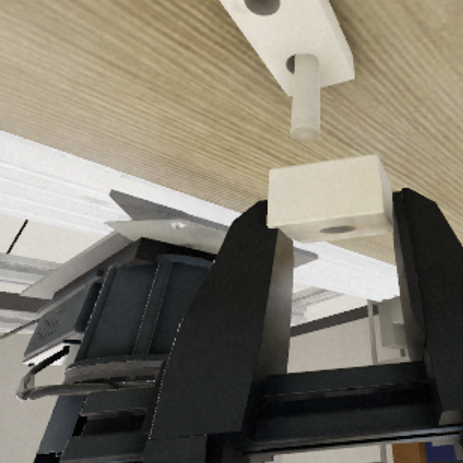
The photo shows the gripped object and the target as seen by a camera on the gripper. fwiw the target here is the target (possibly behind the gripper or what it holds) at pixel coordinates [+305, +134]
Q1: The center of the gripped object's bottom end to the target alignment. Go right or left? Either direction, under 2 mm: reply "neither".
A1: Left
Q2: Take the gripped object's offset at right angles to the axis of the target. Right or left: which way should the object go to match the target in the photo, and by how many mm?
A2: Left, 8.8 mm
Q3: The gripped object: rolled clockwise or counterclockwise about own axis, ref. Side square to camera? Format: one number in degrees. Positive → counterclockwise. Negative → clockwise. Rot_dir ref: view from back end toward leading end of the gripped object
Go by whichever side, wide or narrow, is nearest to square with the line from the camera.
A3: +13
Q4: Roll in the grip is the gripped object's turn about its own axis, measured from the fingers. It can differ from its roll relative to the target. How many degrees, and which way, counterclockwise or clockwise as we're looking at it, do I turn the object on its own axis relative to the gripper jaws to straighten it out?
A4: 9 degrees clockwise
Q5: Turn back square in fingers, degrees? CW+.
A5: +9°
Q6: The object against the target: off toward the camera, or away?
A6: away
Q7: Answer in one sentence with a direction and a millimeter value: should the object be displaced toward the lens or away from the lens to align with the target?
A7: It should be displaced 3.3 mm toward the lens.
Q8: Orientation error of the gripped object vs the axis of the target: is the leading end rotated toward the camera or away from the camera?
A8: Toward
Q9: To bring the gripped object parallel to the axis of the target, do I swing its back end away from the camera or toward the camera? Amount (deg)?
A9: 11° toward
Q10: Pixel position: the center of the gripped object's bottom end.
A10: [335, 177]
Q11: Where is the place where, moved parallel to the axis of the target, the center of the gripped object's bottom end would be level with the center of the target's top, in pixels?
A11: [333, 140]
